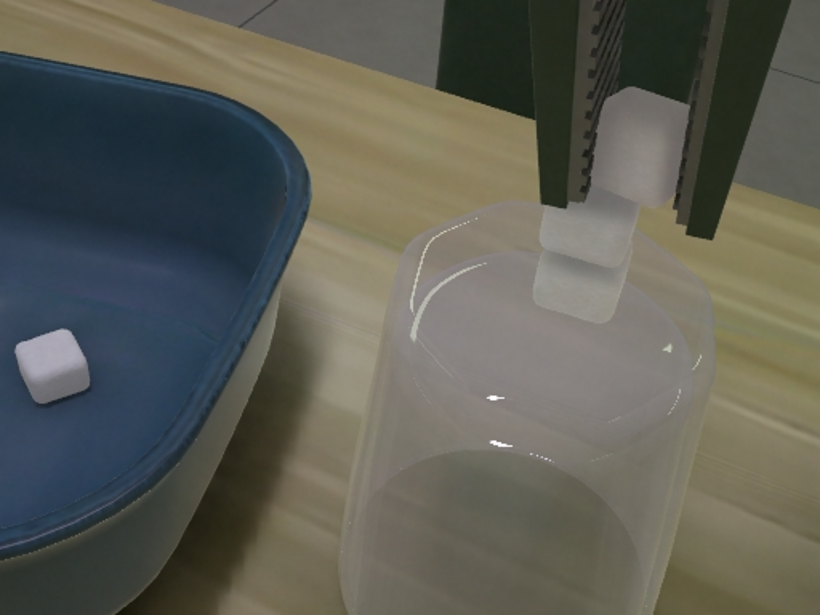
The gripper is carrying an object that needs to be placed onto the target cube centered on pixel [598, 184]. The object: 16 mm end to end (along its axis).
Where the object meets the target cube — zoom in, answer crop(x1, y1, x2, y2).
crop(540, 40, 820, 320)
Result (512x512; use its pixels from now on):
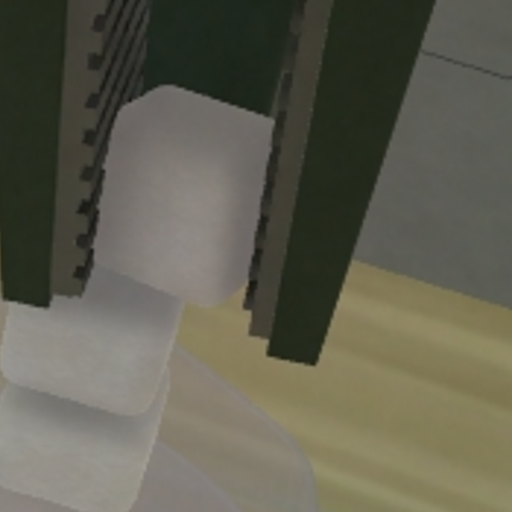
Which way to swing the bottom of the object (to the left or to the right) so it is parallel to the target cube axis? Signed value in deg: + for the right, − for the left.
-4
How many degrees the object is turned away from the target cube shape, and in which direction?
20° clockwise
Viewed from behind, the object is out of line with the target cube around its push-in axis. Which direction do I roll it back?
Counterclockwise
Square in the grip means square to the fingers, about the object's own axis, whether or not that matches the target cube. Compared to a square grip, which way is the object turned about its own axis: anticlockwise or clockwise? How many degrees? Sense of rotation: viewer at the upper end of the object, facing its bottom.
Clockwise, 19°
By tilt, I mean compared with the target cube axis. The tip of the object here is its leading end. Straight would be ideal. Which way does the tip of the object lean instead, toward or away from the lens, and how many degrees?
Toward the lens, 5°
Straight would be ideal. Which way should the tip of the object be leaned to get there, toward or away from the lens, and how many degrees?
Away from the lens, 5°
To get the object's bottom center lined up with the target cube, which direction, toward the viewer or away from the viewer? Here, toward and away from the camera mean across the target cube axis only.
Away
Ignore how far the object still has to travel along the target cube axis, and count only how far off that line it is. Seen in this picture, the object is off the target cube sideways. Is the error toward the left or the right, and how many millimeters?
Toward the right, 6.5 mm
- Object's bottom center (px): (174, 268)
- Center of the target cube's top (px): (107, 264)
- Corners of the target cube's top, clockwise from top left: (53, 205), (195, 243), (164, 328), (15, 286)
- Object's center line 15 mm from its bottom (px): (197, 130)
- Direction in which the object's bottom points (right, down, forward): [-0.02, 0.79, 0.61]
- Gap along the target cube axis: 1.9 mm
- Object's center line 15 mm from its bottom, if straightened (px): (208, 139)
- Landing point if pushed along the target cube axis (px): (170, 283)
